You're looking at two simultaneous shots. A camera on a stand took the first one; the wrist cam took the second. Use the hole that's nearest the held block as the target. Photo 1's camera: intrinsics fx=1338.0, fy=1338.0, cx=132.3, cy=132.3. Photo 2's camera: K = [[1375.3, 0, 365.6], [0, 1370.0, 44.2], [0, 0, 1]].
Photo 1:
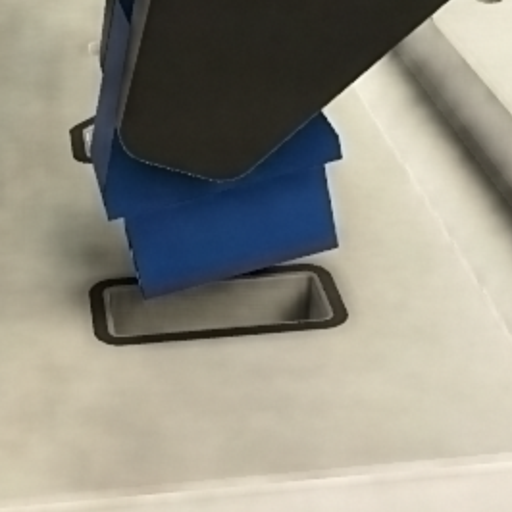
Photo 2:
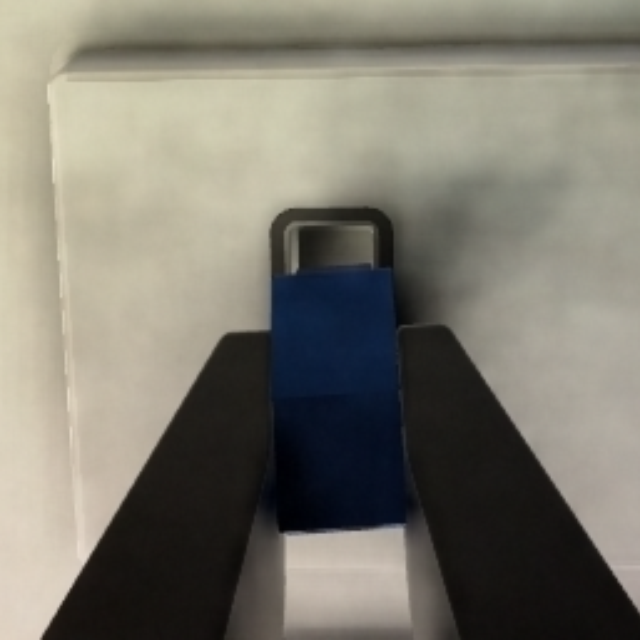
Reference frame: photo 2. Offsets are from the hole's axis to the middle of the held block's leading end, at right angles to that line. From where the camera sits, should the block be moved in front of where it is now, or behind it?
in front
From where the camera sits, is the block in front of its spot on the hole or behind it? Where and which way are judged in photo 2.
behind
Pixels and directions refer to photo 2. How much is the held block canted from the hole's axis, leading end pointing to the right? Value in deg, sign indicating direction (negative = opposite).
0
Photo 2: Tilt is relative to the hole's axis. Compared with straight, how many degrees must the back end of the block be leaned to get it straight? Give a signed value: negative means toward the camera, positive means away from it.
+11°
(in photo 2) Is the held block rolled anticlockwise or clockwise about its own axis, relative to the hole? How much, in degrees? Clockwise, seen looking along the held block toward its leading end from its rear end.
anticlockwise, 3°
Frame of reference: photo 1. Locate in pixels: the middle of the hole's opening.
[216, 302]
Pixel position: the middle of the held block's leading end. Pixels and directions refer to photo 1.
[234, 255]
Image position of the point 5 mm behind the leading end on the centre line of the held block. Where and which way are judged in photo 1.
[224, 208]
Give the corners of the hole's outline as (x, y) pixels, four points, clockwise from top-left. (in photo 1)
[107, 289], [310, 272], [329, 316], [114, 334]
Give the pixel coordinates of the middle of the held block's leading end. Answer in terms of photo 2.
[340, 366]
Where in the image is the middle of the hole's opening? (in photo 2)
[333, 327]
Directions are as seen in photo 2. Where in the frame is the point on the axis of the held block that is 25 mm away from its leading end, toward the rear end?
[338, 458]
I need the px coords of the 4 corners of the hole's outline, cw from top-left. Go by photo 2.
[289, 227], [373, 226], [376, 424], [294, 424]
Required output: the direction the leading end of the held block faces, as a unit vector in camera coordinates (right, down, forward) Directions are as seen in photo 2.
[-0.01, -0.03, 1.00]
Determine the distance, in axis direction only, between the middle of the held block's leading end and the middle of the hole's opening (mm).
4.5 mm
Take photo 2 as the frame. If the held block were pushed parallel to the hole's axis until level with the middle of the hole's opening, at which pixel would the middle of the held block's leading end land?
[341, 345]
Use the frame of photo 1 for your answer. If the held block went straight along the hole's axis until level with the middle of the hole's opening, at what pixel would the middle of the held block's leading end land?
[233, 296]
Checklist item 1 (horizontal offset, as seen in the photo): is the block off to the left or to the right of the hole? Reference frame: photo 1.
Right
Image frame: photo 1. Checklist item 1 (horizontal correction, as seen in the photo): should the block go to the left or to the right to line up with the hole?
Left
